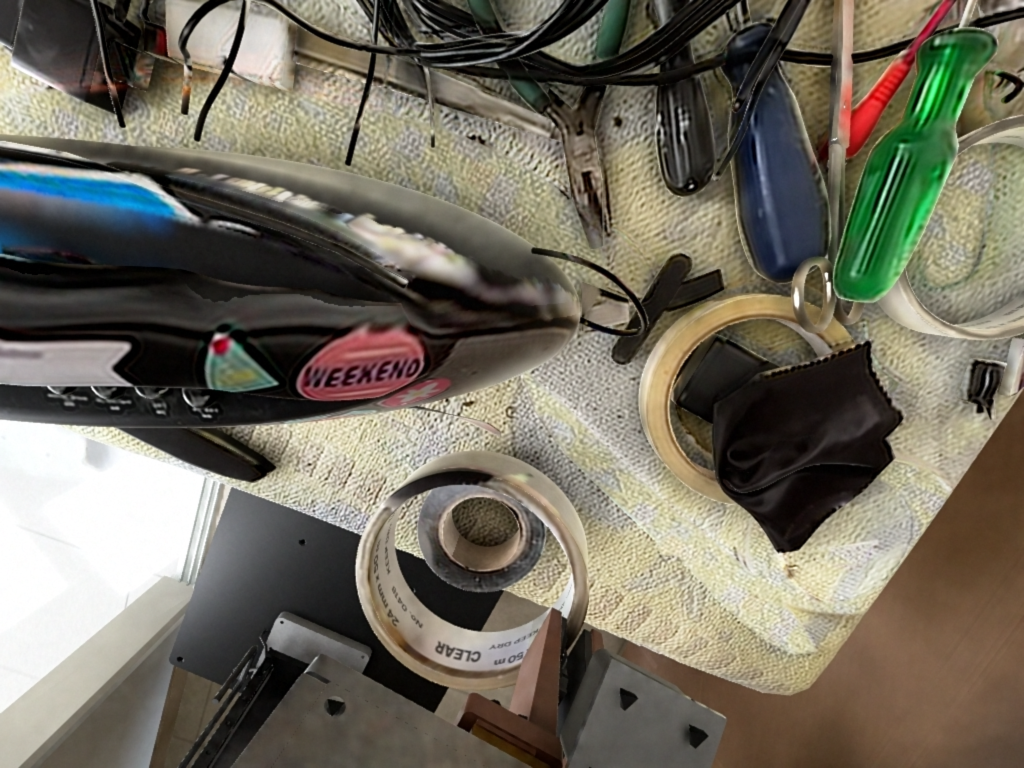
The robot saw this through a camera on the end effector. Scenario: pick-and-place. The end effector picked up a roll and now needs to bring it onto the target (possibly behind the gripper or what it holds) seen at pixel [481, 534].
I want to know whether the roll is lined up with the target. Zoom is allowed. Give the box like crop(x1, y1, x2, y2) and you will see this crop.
crop(300, 280, 710, 690)
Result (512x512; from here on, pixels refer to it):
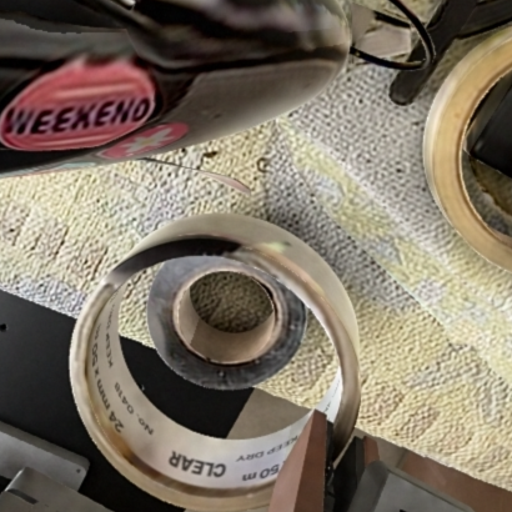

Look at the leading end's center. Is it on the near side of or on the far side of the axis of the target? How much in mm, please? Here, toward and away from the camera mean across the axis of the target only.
Near side, 12.6 mm

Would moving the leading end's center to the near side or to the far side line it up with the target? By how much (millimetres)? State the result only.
Far side, 12.6 mm

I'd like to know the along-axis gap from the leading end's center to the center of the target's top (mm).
30.9 mm

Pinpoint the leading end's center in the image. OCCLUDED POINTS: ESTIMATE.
[228, 335]

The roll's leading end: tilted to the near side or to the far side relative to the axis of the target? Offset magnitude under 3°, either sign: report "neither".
Far side

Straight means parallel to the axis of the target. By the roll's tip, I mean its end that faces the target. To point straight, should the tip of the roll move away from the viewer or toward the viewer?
toward

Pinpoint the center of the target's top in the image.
[226, 317]

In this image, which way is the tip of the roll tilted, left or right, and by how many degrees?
Right, 5 degrees

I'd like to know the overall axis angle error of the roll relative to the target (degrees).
7°
